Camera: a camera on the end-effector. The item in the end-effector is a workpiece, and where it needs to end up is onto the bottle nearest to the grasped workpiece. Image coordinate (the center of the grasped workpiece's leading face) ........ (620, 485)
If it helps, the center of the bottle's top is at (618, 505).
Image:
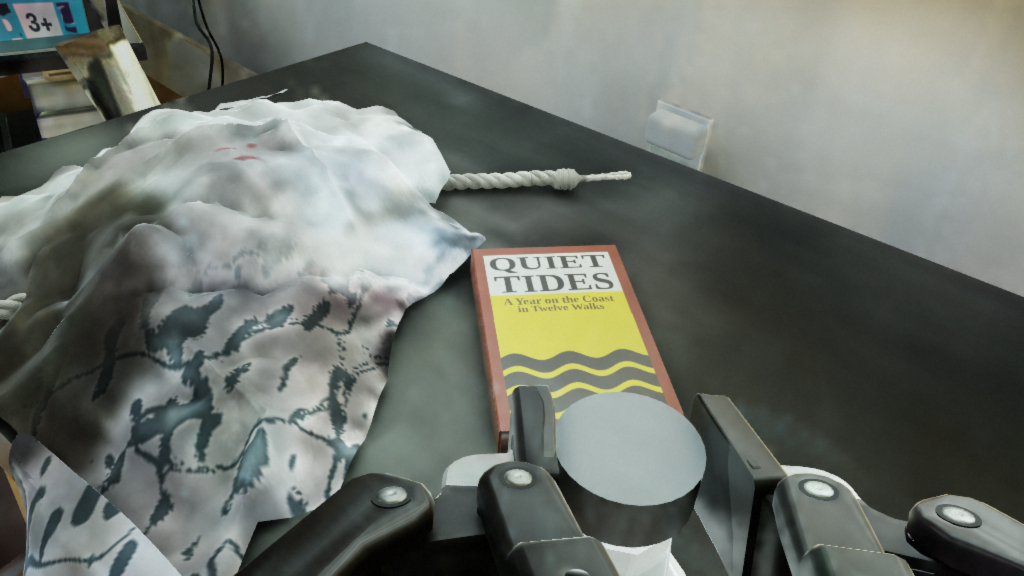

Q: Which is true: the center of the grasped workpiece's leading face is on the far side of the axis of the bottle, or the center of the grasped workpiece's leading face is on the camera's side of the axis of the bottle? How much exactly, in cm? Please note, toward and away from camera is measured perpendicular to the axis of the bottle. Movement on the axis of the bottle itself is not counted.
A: Camera's side, 0.36 cm

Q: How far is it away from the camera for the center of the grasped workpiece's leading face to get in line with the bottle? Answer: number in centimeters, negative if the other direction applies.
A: +0.36
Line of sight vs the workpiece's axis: 42°
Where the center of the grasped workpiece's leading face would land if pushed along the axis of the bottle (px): (613, 517)

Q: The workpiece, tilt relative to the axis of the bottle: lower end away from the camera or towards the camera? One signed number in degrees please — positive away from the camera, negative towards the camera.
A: 0

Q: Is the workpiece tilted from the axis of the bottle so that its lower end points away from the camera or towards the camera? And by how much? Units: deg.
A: 0°

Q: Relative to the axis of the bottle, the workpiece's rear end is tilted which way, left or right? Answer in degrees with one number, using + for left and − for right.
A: +1

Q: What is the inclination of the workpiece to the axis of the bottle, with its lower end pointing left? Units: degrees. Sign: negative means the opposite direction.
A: -1
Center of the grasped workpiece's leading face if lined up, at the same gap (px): (625, 473)
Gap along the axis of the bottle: 1.02 cm
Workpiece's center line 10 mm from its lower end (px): (627, 451)
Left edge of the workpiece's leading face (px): (549, 467)
